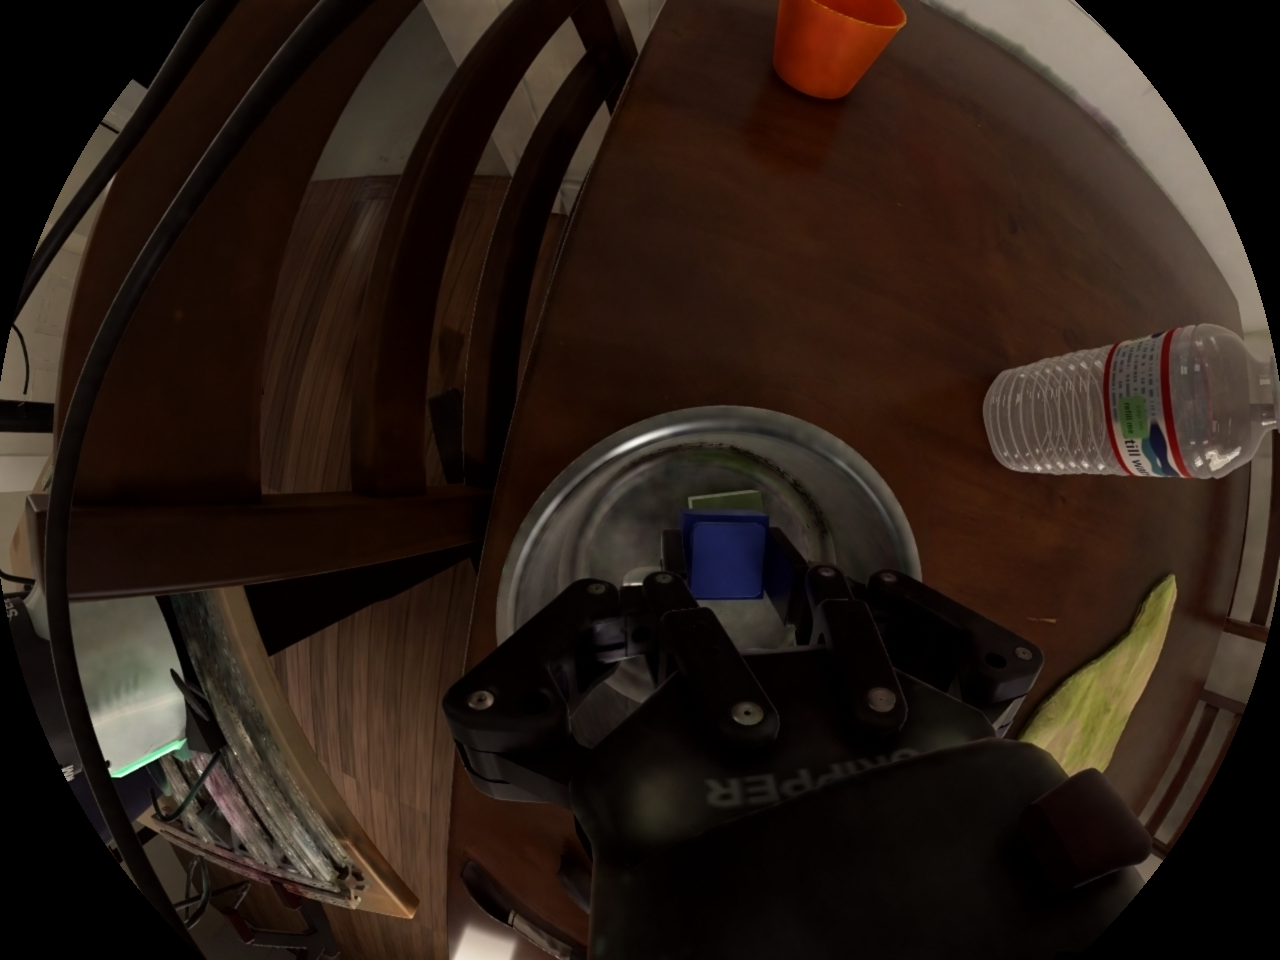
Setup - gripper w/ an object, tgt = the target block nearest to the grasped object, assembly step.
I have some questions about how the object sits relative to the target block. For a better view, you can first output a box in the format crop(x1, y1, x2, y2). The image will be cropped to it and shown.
crop(620, 420, 800, 600)
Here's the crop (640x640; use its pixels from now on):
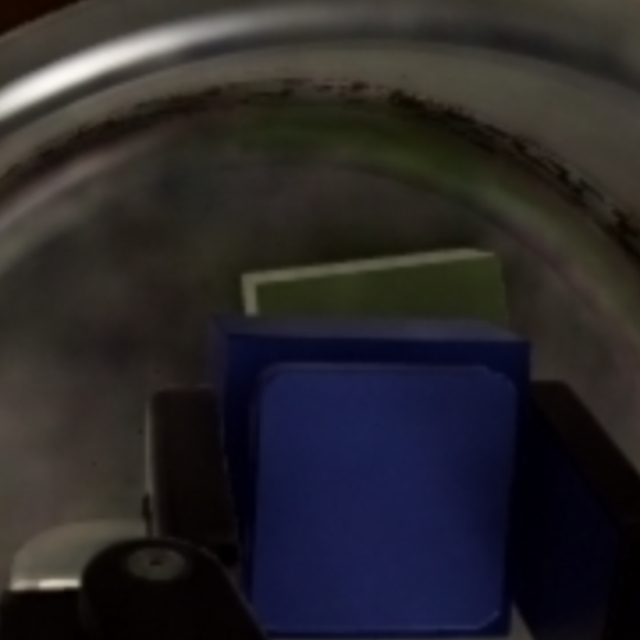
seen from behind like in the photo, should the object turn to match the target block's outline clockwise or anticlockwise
anticlockwise
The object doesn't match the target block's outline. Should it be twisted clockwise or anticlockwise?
anticlockwise
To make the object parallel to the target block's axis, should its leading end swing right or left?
right
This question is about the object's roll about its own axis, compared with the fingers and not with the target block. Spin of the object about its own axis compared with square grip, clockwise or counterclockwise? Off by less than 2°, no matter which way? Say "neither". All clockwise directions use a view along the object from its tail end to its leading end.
neither
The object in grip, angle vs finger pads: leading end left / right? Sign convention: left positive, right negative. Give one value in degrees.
1
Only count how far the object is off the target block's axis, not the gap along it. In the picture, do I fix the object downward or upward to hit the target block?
Fix it upward in the picture.
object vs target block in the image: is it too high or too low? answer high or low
low
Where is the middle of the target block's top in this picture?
(391, 394)
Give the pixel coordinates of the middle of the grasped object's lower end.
(340, 455)
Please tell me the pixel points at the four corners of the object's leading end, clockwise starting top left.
(208, 313), (483, 319), (465, 589), (195, 589)
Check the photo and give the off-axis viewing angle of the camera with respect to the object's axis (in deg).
16°
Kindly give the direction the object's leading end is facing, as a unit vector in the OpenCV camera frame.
[-0.02, -0.04, 1.00]
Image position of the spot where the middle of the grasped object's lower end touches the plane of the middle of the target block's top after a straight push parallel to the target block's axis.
(318, 426)
